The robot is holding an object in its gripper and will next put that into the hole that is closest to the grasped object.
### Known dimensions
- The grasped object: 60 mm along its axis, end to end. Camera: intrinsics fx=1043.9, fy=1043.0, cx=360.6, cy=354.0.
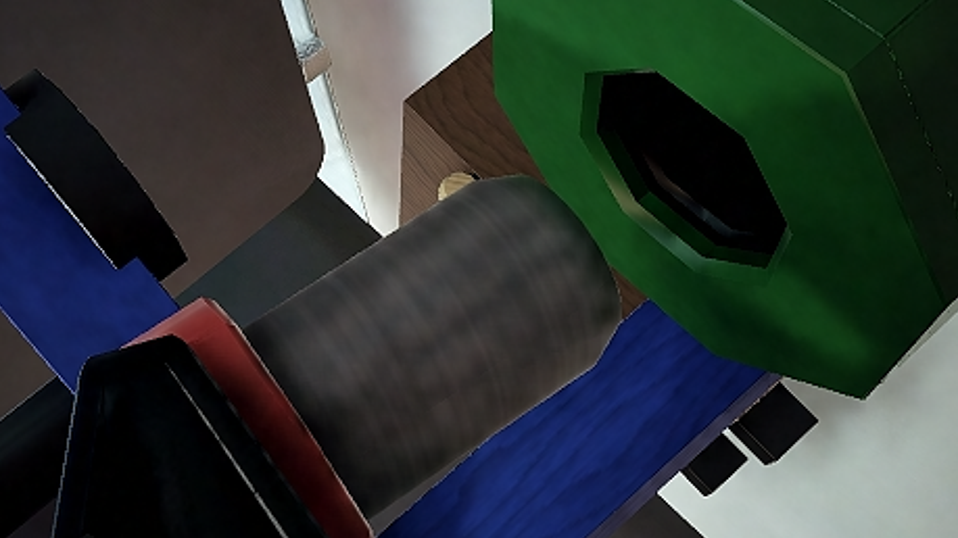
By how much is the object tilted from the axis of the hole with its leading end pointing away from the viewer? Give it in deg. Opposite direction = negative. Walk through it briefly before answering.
If it were straight, the object would be seen about 68° from end-on
It's seen about 70° from end-on
Its tail end leans 70 - 68 = 2° away from the viewer, so its leading end points toward the viewer
Answer: -2
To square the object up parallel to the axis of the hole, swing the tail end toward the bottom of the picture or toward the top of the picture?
down
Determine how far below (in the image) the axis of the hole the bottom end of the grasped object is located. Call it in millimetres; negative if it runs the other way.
-2.0
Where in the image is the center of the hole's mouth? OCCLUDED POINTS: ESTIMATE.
(676, 179)
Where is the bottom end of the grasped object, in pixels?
(564, 252)
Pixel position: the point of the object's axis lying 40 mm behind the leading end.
(268, 448)
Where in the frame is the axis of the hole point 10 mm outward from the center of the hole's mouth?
(614, 232)
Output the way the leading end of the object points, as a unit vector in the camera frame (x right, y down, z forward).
[0.83, -0.55, 0.13]
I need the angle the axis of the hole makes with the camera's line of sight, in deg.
62°
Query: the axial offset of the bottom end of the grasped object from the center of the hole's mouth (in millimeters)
16.1 mm
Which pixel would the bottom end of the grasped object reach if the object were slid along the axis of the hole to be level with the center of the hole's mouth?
(664, 167)
